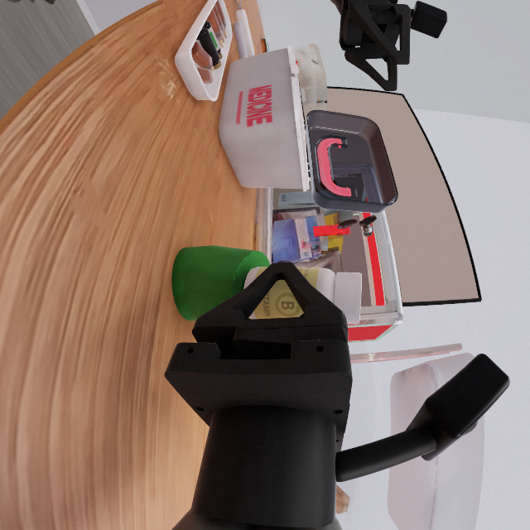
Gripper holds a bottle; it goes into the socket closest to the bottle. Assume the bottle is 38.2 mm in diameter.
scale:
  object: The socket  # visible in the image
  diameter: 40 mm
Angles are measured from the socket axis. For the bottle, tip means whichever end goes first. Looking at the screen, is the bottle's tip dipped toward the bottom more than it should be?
Yes
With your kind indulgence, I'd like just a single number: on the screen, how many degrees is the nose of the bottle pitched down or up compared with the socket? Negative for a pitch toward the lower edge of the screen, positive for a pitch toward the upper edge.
-8°
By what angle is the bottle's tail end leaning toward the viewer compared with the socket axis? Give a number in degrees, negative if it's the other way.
-6
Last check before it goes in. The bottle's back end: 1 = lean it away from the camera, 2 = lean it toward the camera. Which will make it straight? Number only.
2
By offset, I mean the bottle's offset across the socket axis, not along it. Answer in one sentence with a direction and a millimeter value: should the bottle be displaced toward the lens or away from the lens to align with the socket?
It should be displaced 10.4 mm away from the lens.
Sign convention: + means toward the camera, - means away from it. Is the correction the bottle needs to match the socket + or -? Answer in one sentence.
The correction is -.
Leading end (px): (252, 293)
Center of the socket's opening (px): (253, 293)
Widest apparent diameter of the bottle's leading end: 51 px
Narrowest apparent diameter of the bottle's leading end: 19 px
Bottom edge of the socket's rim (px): (248, 319)
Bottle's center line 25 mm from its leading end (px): (286, 295)
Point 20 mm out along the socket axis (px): (278, 298)
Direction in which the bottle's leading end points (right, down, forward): [-0.94, -0.02, 0.33]
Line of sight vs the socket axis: 62°
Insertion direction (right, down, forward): [-0.89, -0.14, 0.44]
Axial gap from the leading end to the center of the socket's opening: 4.1 mm
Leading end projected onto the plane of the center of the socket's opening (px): (247, 292)
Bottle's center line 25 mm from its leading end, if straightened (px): (284, 300)
